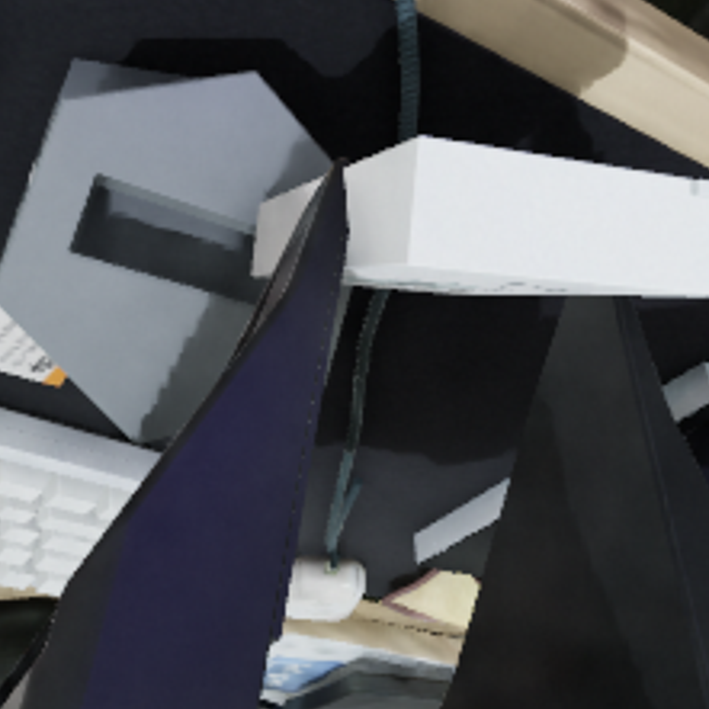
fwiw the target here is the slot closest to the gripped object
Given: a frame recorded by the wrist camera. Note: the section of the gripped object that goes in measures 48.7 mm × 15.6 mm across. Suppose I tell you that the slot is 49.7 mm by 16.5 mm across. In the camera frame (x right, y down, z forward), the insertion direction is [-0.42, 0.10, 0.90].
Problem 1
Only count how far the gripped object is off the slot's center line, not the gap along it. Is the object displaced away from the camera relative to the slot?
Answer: Yes

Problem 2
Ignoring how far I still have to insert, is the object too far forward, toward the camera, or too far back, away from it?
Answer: It's too far back.

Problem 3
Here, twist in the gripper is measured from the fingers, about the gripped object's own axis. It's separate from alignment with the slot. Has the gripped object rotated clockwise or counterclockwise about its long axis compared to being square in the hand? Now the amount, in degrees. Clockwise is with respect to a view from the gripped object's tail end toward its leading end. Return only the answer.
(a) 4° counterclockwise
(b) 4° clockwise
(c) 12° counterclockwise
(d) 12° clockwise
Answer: c

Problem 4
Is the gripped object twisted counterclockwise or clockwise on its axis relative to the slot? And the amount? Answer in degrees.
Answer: Counterclockwise, 11°

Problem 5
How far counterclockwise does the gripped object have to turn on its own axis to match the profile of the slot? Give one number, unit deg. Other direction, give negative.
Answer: -11

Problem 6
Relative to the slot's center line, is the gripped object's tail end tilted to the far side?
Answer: No

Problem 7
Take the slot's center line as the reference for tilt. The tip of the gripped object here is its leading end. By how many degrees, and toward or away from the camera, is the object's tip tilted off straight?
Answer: 4 degrees, away from the camera.
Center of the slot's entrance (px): (200, 248)
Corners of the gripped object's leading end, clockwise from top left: (258, 203), (464, 228), (459, 295), (251, 276)
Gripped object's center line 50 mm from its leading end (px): (461, 237)
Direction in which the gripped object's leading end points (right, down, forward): [-0.35, 0.11, 0.93]
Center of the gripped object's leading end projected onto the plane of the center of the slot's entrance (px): (354, 251)
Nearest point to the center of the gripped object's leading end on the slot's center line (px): (205, 248)
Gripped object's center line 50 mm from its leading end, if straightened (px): (480, 241)
